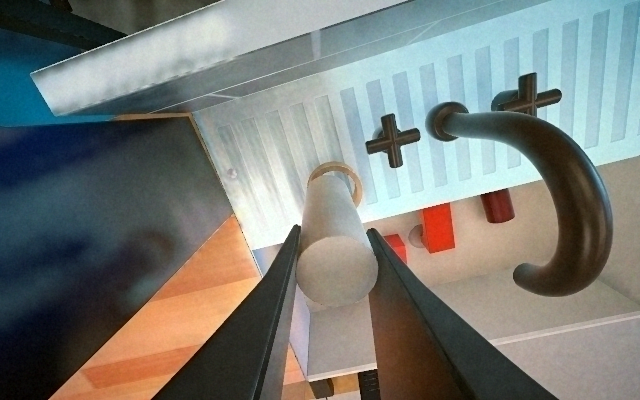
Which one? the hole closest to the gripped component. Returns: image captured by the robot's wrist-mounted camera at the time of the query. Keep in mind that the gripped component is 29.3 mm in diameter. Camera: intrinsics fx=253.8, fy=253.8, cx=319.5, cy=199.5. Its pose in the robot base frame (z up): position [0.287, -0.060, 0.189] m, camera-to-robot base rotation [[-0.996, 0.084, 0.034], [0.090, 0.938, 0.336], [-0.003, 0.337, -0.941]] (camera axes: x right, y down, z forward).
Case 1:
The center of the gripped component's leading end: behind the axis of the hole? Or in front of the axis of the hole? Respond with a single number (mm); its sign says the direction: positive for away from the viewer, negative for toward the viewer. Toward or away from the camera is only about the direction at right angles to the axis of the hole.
-2
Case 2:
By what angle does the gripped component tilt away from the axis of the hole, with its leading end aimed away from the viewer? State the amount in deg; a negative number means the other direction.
1
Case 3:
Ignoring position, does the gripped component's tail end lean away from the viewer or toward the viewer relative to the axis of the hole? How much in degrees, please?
1 degree toward
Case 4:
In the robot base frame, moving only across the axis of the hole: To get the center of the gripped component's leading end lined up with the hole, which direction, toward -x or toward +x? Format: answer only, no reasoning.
-x
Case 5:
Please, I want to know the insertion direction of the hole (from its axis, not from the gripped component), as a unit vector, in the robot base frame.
[0.00, 0.00, -1.00]
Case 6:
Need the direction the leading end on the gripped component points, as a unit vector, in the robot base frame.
[0.02, 0.01, -1.00]
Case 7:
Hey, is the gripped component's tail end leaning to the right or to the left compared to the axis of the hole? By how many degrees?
1 degree right
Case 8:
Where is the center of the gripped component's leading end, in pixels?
(327, 195)
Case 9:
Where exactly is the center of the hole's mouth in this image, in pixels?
(334, 193)
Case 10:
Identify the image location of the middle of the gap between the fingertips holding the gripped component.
(330, 230)
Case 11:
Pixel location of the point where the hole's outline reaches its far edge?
(337, 213)
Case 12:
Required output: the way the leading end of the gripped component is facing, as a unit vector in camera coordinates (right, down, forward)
[-0.01, -0.32, 0.95]
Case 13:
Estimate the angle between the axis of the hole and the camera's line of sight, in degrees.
18
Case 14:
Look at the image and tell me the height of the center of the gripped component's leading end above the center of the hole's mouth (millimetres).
10
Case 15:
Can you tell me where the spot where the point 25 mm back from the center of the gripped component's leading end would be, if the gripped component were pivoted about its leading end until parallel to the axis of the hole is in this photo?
(328, 209)
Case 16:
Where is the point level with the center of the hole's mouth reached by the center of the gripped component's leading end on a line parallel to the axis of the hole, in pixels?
(326, 191)
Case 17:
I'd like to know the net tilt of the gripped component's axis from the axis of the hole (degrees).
1
